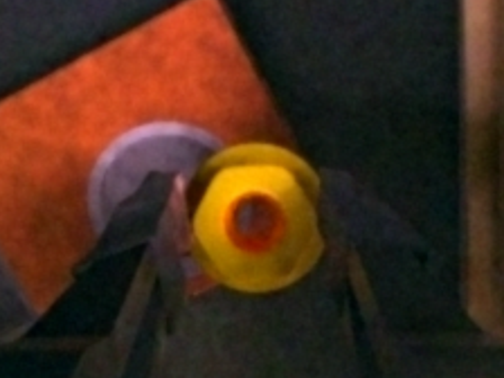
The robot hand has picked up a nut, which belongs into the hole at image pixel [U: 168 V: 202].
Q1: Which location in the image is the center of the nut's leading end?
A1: (255, 216)
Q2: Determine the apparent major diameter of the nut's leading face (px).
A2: 149 px
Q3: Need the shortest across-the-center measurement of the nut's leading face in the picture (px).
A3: 146 px
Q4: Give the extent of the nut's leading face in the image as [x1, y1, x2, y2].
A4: [182, 142, 330, 290]
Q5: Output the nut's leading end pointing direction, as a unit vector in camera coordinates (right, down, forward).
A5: [0.10, -0.01, 1.00]
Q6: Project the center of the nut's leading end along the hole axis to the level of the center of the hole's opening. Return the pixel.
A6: (255, 183)
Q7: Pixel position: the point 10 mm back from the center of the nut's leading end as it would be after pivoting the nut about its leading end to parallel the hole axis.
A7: (255, 231)
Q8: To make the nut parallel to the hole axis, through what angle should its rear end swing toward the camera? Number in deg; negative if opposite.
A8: -13
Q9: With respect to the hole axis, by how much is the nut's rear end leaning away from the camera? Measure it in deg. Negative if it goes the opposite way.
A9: -13
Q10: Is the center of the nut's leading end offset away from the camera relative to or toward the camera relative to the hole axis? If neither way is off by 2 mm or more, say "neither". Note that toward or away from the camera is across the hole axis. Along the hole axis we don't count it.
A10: toward
